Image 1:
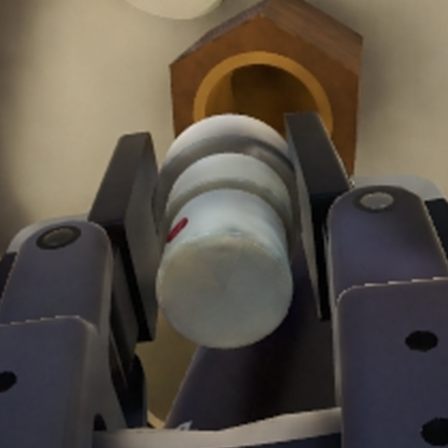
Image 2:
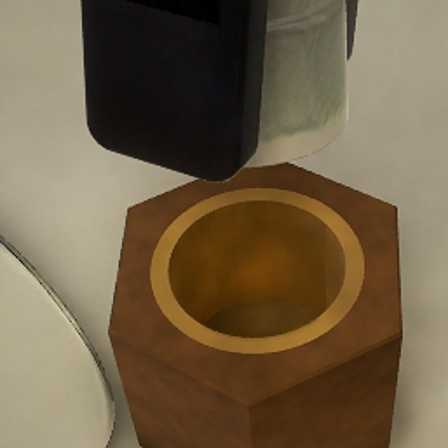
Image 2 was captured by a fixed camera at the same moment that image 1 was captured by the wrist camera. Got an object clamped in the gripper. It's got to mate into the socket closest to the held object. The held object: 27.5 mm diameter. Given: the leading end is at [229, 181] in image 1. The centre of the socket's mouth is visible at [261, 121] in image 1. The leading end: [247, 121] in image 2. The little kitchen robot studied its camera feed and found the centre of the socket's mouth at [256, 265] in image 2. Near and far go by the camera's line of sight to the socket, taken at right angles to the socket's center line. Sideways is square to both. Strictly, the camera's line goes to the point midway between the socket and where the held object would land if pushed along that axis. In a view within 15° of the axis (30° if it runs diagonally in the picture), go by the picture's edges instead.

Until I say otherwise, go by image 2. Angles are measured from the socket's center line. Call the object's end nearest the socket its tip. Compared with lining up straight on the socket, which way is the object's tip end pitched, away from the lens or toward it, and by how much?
Toward the lens, 17°
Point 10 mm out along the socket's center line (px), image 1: [253, 136]
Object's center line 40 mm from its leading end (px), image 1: [230, 273]
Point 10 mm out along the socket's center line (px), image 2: [253, 224]
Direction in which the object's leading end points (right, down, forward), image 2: [0.09, 0.79, 0.61]
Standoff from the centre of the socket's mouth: 31.9 mm
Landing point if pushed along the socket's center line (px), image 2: [258, 267]
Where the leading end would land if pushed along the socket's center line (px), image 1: [260, 122]
